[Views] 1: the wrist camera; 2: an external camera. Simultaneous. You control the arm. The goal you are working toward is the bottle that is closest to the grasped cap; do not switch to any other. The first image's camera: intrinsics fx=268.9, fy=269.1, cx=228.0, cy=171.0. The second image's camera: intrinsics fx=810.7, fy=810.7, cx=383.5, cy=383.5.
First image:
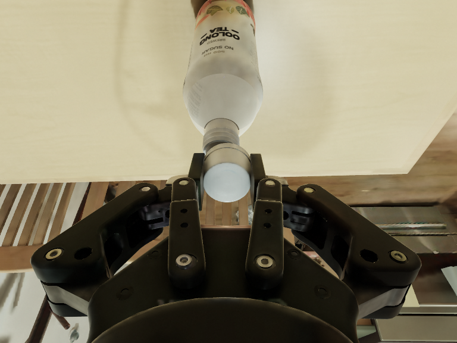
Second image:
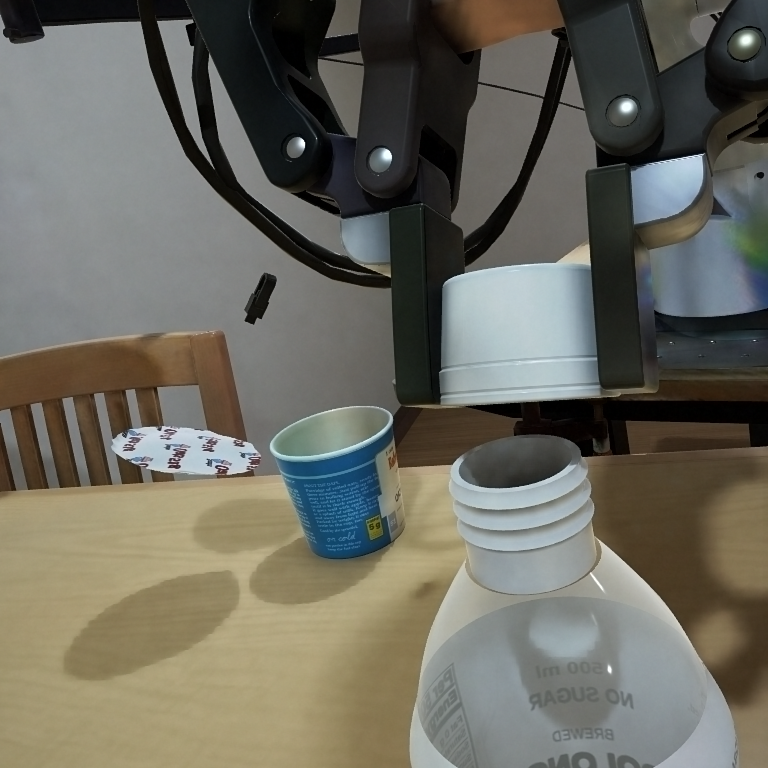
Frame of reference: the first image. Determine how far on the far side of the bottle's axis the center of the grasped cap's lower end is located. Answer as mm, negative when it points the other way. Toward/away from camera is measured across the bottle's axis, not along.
-0.7
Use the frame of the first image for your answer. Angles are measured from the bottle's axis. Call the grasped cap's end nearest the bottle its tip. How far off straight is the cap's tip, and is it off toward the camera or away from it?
21°, away from the camera
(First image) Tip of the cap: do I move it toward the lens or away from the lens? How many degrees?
Toward the lens, 21°
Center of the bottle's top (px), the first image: (220, 152)
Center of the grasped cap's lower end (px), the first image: (227, 164)
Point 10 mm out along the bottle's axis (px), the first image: (220, 163)
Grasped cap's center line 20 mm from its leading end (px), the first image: (226, 180)
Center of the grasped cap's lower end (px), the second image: (529, 401)
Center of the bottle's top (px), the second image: (514, 461)
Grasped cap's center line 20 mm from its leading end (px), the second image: (521, 294)
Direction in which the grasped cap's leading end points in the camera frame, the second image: [0.06, 1.00, -0.03]
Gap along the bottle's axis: 11.9 mm
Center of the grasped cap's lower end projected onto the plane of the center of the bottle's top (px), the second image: (539, 459)
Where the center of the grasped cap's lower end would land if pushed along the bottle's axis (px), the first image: (227, 151)
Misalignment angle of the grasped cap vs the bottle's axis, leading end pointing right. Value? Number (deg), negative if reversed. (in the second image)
-7
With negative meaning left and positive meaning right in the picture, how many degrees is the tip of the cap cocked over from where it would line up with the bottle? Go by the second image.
-7°
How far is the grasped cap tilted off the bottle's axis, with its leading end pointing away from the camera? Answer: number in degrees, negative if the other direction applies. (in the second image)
-20
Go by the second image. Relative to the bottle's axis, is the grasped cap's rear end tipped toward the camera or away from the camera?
Away
